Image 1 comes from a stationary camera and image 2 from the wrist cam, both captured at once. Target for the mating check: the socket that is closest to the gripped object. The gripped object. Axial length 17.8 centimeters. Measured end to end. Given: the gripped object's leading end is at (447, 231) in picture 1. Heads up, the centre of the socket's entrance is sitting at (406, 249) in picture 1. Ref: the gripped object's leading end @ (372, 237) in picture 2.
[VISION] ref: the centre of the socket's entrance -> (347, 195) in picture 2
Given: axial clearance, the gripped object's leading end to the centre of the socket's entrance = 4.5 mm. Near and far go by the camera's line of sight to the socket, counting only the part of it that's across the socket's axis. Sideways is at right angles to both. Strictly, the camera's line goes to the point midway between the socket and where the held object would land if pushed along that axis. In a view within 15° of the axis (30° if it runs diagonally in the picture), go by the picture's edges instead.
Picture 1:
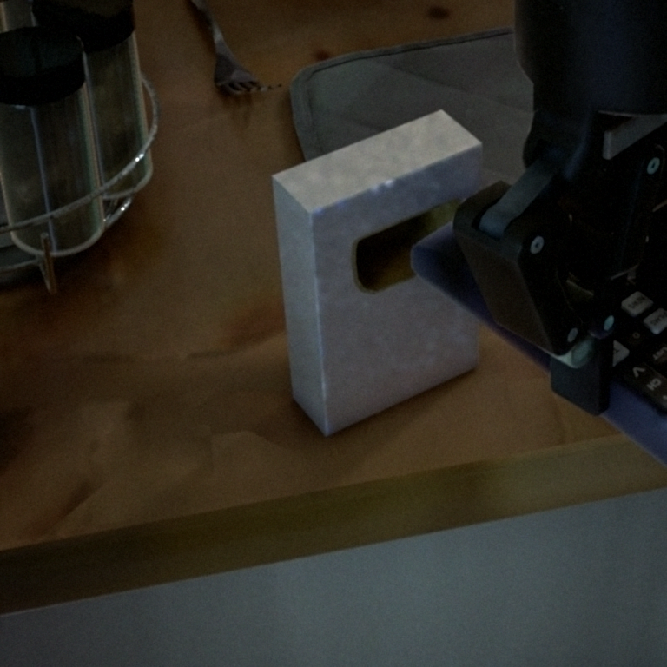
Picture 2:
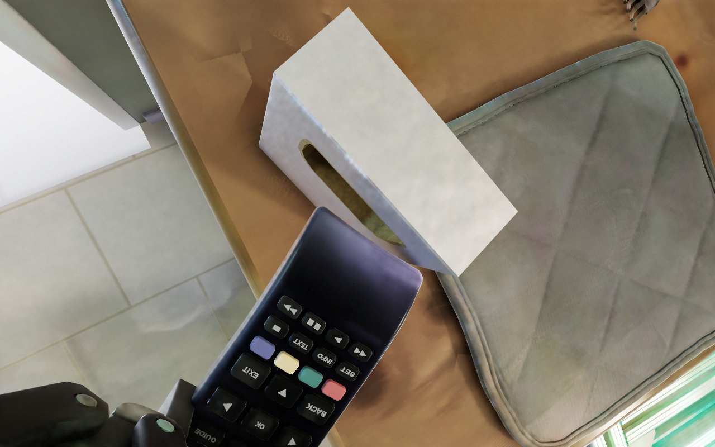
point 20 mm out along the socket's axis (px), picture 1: (435, 277)
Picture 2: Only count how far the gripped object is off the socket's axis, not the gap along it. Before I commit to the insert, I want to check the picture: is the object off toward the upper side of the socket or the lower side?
It's off toward the lower side in the picture.
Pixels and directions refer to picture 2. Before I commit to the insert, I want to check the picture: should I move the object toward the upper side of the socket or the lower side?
Move it toward the upper side in the picture.
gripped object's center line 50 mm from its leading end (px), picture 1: (545, 304)
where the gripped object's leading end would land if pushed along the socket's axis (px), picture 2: (381, 228)
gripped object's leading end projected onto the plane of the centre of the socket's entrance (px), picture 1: (441, 224)
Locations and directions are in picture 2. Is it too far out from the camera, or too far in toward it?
Too far in toward the camera, 1.9 mm.
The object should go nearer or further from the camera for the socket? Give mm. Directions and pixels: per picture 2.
Further, 1.9 mm.
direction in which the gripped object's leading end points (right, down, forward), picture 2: [0.57, -0.82, 0.00]
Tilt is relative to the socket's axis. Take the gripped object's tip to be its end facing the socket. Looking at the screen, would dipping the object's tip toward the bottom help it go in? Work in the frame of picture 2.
Yes
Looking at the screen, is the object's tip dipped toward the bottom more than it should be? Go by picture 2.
No
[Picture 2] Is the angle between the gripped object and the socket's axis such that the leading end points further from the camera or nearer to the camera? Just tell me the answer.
nearer
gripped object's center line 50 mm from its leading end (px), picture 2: (288, 357)
